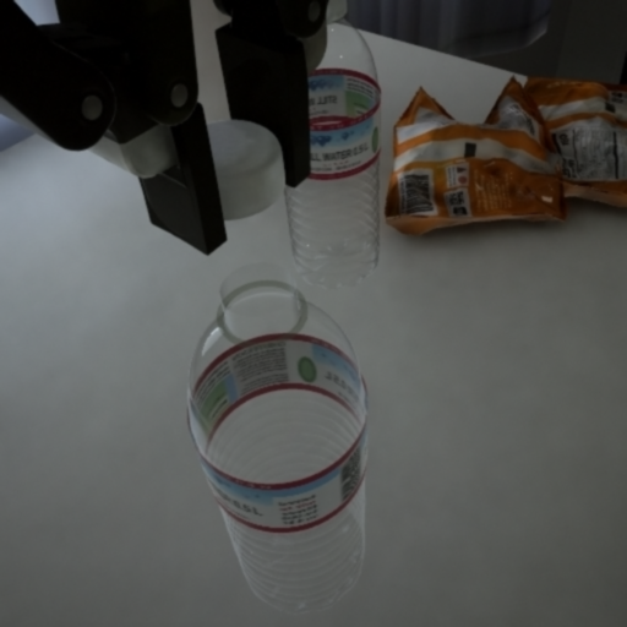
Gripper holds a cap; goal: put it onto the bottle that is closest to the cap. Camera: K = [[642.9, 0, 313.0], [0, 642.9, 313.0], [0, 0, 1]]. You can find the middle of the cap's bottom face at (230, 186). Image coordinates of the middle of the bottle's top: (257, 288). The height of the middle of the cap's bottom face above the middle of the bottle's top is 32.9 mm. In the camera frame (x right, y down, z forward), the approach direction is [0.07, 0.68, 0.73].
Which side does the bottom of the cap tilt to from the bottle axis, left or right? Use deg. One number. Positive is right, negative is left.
-2
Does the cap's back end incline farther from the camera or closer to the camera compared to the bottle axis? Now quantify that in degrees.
2 degrees closer
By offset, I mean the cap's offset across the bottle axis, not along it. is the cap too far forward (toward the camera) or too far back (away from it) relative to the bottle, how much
too far back, 5.4 mm
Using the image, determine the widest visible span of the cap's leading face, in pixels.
110
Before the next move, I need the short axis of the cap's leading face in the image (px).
66
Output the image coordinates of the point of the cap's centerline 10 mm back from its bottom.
(225, 153)
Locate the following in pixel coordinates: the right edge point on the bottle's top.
(295, 281)
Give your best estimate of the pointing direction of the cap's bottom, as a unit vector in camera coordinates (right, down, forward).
[0.04, 0.66, 0.75]
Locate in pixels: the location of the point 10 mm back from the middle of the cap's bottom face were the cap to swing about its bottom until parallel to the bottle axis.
(224, 152)
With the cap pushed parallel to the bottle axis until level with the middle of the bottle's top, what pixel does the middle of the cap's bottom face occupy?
(249, 277)
